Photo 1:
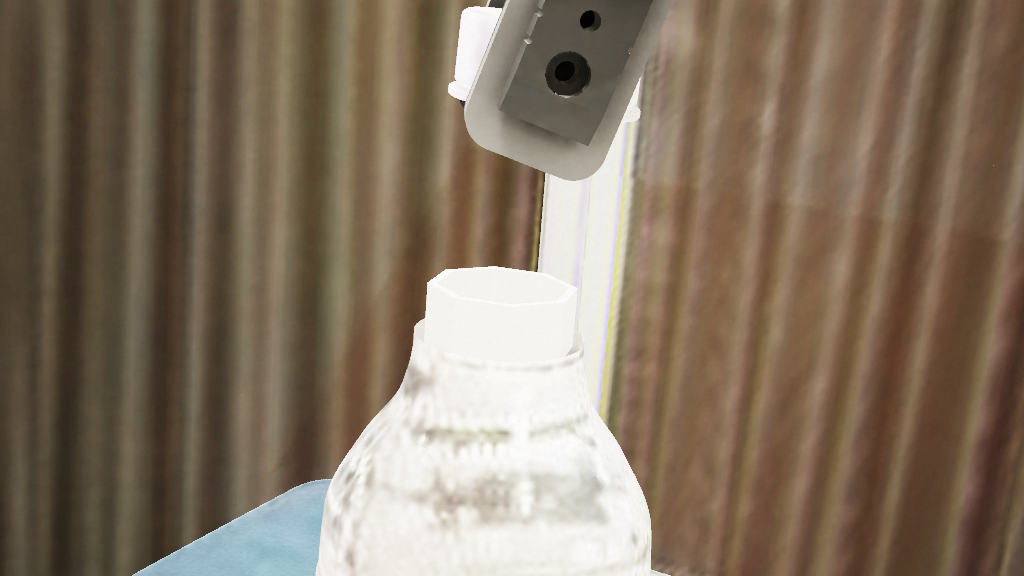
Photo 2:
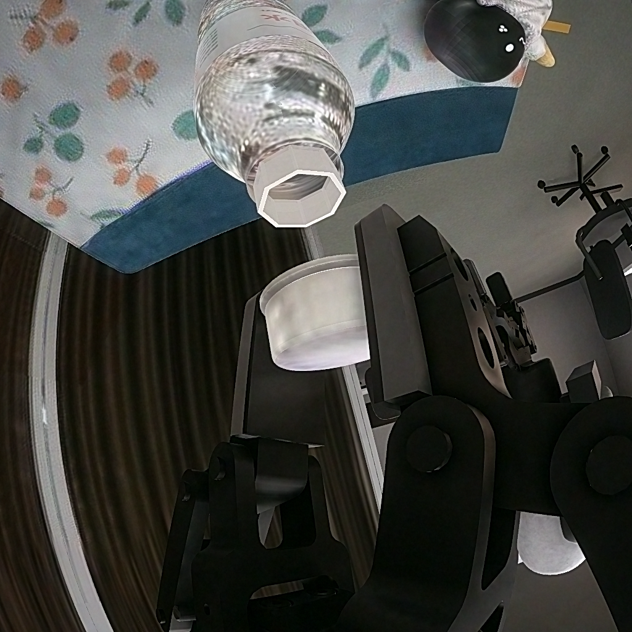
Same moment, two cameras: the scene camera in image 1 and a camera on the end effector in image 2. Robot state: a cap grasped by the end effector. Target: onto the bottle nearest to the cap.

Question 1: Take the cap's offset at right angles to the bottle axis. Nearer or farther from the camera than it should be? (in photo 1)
nearer
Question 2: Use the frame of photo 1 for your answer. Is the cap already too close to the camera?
Yes
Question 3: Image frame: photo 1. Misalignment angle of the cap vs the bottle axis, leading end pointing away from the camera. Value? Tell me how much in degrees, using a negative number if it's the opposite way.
-1
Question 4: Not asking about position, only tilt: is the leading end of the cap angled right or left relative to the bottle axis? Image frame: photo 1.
Left
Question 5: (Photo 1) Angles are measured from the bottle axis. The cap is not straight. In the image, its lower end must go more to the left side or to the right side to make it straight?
right
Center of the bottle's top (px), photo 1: [503, 285]
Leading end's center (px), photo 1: [543, 105]
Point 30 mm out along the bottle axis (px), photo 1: [517, 110]
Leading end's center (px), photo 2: [330, 293]
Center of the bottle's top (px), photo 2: [302, 201]
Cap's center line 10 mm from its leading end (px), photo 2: [339, 335]
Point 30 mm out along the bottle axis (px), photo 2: [329, 295]
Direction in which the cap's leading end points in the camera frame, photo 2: [-0.19, -0.91, 0.36]
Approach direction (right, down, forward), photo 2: [-0.24, -0.91, 0.33]
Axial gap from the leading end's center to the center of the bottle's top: 32 mm
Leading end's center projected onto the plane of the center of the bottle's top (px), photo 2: [299, 190]
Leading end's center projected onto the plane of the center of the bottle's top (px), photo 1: [528, 291]
